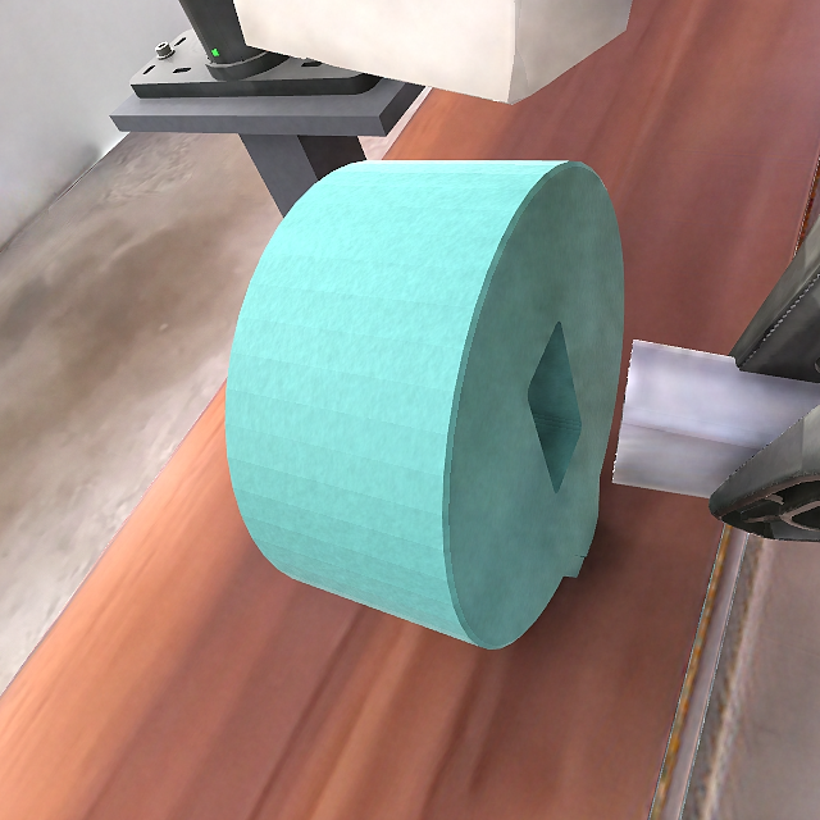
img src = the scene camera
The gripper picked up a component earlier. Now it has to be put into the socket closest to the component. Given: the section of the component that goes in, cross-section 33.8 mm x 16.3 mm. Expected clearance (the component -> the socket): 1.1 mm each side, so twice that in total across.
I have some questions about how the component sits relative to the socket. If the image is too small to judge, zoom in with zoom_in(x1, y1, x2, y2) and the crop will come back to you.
zoom_in(450, 250, 820, 620)
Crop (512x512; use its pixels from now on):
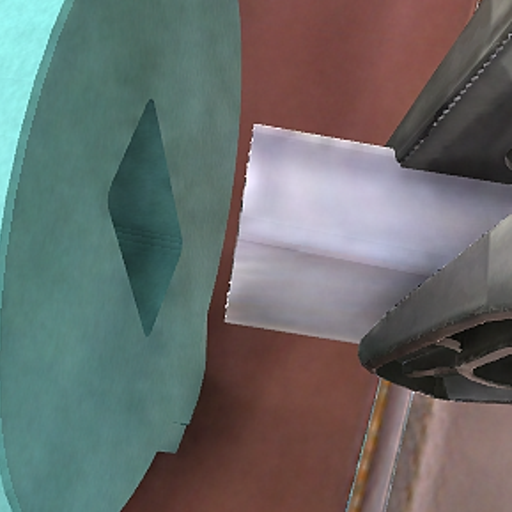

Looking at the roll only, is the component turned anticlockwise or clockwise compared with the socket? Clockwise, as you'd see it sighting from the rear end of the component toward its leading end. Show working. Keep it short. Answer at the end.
Across its leading end, its midline runs from (230, 283) to (245, 179)
Matched to the socket, that would run from (231, 279) to (244, 184)
So it's rolled about 9° anticlockwise
=> Anticlockwise

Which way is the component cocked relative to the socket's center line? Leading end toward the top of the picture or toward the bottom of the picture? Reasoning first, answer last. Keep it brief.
Leading end at (238, 230)
20 mm back along its center line: (391, 251)
If it were straight, that would be at (391, 257)
The difference has a component of 6.1 px toward the top of the picture
At about 7.57 px/mm, that's 6.1 / 7.57 = 0.8 mm
Its rear end leans asin(0.8 / 20) = 2° that way, so its leading end points toward the bottom of the picture
=> Down

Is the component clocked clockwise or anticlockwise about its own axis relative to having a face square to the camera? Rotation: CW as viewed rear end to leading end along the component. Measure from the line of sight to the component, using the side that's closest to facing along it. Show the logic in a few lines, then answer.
Across its leading end, its midline runs from (230, 283) to (245, 179)
Square to the camera, that would run from (229, 288) to (246, 172)
So it's rolled about 26° clockwise
=> Clockwise

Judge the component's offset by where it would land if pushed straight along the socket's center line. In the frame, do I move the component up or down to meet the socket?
down

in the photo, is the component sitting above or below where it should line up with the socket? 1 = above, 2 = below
1

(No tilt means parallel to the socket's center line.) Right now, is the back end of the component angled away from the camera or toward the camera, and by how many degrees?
Away from the camera, 13 degrees

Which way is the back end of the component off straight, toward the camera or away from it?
Away from the camera, by 13°.

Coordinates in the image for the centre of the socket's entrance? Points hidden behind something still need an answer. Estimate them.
(149, 225)

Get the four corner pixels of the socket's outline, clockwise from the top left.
(152, 91), (183, 246), (147, 342), (105, 197)

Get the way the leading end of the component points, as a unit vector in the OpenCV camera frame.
[-0.95, -0.14, 0.28]

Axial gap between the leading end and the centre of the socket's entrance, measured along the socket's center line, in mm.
12.0 mm

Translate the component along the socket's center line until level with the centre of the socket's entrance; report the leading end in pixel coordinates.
(155, 216)
